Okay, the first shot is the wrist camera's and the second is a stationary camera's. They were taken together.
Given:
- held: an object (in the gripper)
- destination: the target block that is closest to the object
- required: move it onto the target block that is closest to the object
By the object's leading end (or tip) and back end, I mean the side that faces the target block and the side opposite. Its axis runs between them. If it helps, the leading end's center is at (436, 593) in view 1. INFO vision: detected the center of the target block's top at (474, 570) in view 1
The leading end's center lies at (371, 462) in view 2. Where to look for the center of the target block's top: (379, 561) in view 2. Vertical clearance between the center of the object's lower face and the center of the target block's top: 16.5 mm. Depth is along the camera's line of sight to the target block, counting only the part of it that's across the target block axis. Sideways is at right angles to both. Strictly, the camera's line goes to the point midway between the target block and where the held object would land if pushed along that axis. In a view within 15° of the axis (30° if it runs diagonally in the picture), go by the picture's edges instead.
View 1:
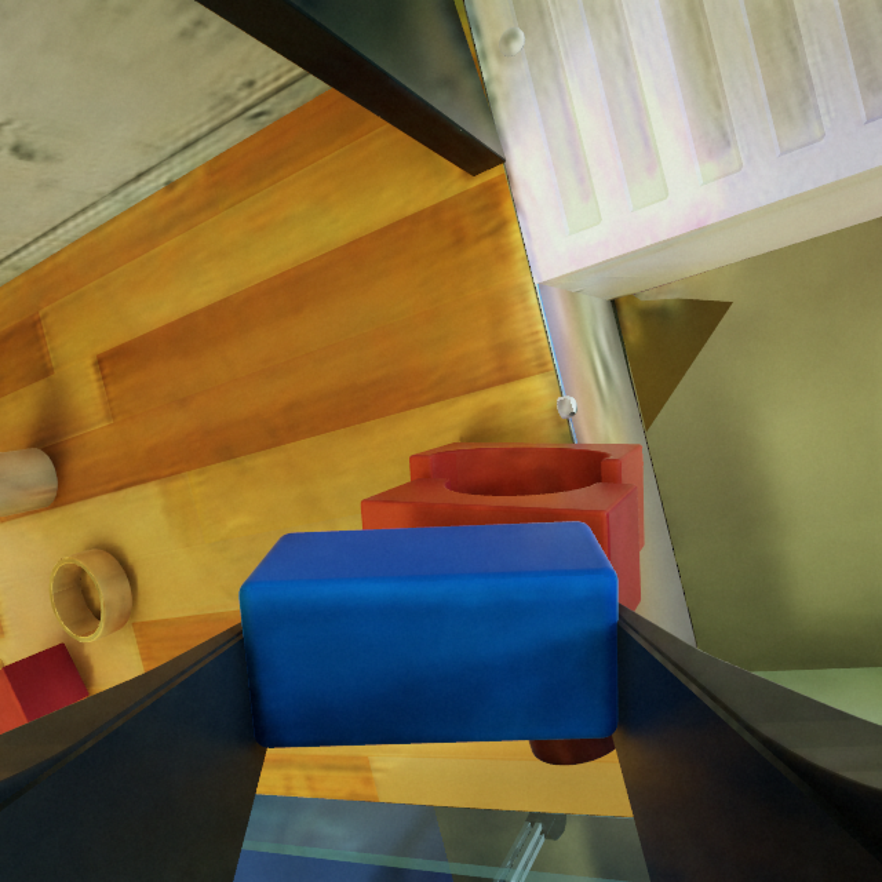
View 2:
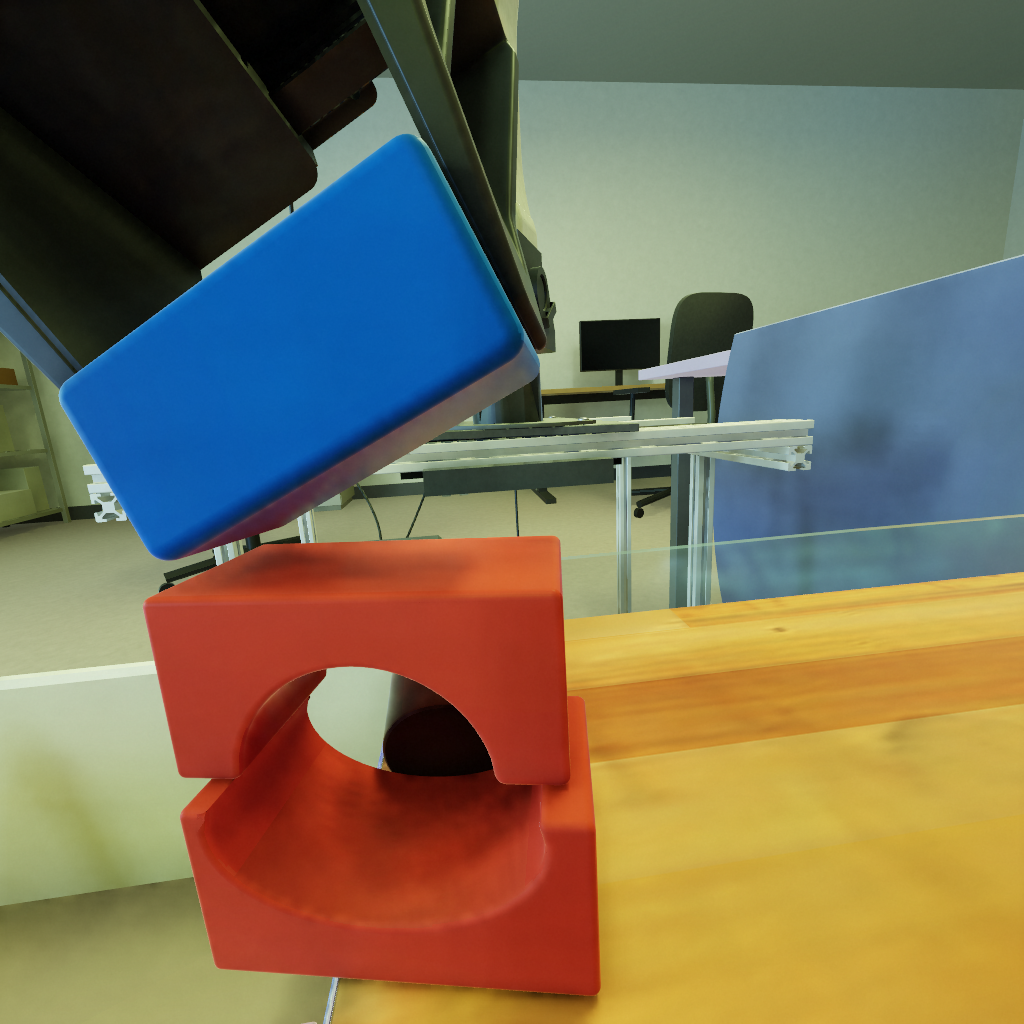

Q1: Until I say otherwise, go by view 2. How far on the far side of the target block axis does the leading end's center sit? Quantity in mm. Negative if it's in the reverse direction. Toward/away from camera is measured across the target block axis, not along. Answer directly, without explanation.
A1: -0.5
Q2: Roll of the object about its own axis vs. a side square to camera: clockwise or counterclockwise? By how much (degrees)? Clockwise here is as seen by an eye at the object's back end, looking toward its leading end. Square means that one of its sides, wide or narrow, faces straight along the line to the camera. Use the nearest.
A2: 23° clockwise
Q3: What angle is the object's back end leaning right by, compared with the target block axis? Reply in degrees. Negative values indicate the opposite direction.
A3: -22
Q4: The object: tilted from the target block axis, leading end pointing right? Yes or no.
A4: yes
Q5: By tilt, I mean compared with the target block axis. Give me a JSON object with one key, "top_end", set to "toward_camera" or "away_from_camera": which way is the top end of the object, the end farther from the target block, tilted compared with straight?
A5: {"top_end": "away_from_camera"}
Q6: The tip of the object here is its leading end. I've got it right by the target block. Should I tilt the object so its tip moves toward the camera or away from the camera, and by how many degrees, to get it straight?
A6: Tip away from the camera, 14°
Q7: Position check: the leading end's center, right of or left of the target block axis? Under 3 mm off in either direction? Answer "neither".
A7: neither
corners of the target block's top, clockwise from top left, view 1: (357, 498), (608, 510), (612, 654), (366, 618)
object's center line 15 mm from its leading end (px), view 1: (434, 627)
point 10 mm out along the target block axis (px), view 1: (454, 584)
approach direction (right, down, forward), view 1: [0.46, -0.13, 0.88]
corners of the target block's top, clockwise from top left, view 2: (134, 599), (261, 541), (561, 532), (563, 592)
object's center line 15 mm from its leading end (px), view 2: (322, 377)
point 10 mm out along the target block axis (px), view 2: (372, 502)
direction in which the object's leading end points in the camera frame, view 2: [0.48, 0.87, 0.08]
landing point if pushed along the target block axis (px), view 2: (382, 561)
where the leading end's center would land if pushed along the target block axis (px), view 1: (471, 568)
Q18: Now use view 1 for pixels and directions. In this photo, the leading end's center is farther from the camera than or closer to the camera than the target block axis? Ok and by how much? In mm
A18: 0.4 mm farther
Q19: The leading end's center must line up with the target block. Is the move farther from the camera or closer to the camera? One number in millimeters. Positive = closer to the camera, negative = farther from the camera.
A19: 0.4
